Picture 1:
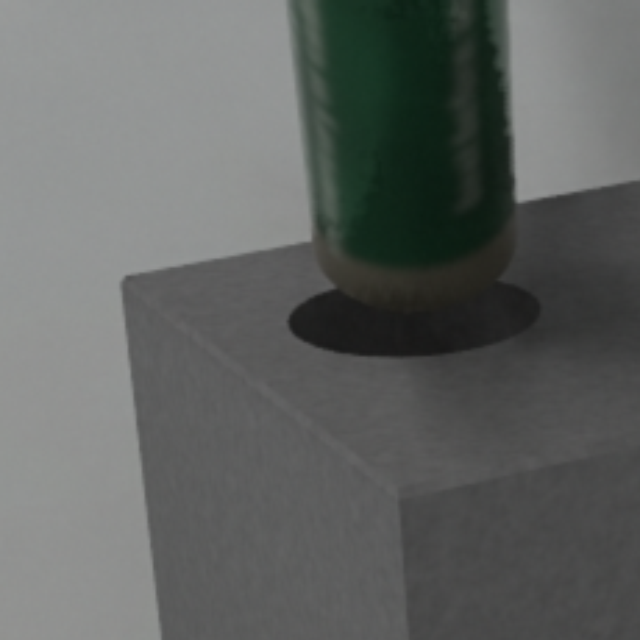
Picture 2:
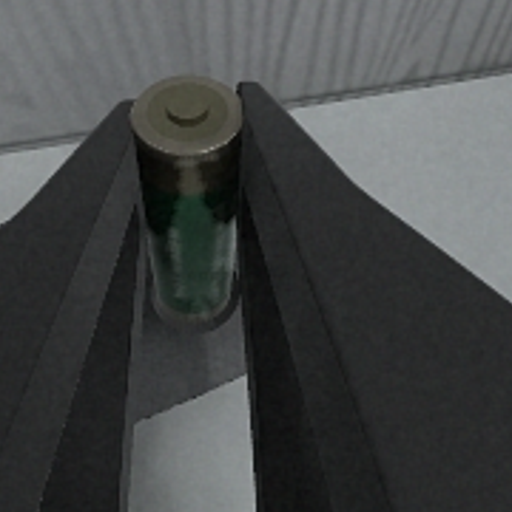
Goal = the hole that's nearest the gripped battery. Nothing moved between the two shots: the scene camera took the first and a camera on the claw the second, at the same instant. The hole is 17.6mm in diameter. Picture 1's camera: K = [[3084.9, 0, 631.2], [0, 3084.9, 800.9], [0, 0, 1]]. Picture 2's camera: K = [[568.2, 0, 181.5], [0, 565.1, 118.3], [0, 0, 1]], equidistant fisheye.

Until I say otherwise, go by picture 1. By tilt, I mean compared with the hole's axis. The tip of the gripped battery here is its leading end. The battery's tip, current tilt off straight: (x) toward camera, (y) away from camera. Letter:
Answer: y

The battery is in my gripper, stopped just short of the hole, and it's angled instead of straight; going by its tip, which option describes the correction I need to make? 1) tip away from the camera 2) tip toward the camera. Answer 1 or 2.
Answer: 2

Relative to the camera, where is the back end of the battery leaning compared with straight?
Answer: Toward the camera
